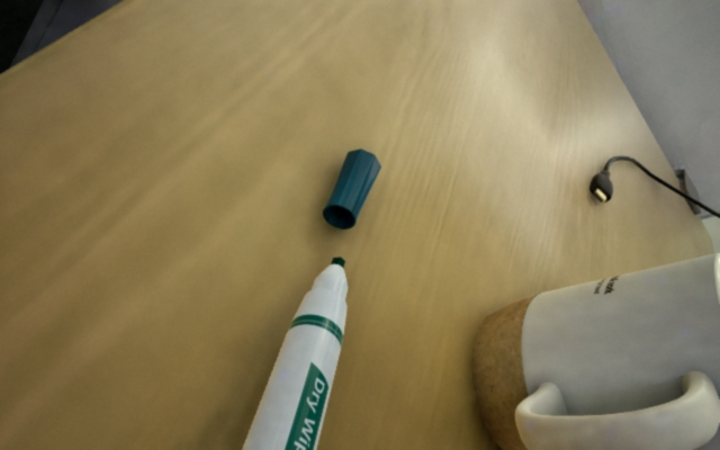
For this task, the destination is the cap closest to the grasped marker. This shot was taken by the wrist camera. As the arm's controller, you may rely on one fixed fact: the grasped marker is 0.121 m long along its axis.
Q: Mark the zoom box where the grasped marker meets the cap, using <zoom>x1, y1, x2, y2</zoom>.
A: <zoom>270, 190, 430, 350</zoom>
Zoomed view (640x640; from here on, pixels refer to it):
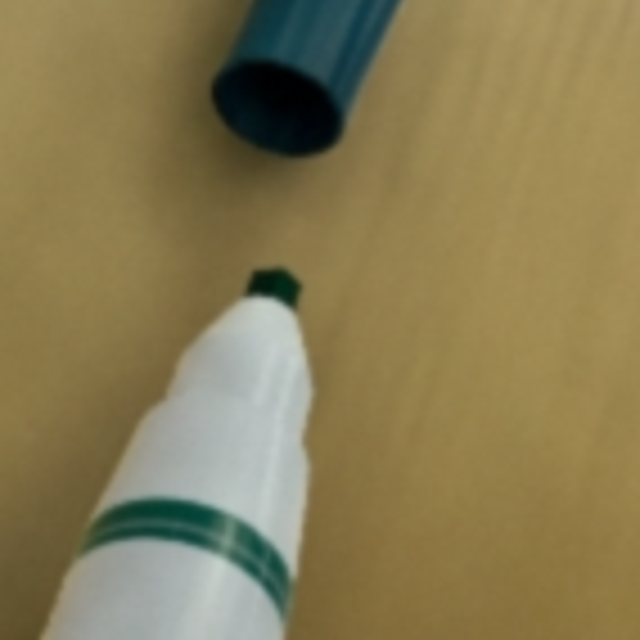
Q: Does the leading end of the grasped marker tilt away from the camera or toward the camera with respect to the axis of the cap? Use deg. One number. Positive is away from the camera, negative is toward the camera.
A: 12
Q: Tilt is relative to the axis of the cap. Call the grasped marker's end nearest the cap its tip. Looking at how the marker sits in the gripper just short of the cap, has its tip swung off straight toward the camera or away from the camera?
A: Its tip has swung 12° away from the camera.
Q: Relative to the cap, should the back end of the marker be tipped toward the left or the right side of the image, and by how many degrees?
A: Toward the left side, 3 degrees
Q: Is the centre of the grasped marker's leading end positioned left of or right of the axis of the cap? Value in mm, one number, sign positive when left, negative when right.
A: -6.0
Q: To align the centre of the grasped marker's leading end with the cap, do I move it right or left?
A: left
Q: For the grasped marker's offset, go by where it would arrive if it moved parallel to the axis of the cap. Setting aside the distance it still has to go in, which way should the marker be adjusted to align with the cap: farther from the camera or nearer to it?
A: Farther
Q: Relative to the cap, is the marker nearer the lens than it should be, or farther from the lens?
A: Nearer
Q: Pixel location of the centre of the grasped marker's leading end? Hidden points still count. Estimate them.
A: (273,273)
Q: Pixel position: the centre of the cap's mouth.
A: (277,108)
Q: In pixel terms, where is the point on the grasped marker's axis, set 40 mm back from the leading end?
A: (170,600)
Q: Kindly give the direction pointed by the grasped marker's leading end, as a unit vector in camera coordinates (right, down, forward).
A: [0.17, -0.60, 0.78]
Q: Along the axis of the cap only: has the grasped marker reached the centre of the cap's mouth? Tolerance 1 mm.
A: no
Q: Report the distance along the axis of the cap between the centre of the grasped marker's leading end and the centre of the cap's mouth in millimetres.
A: 21.7 mm
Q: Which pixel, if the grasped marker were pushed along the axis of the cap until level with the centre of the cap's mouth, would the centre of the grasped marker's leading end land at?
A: (340,111)
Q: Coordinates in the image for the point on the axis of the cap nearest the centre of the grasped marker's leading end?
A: (207,268)
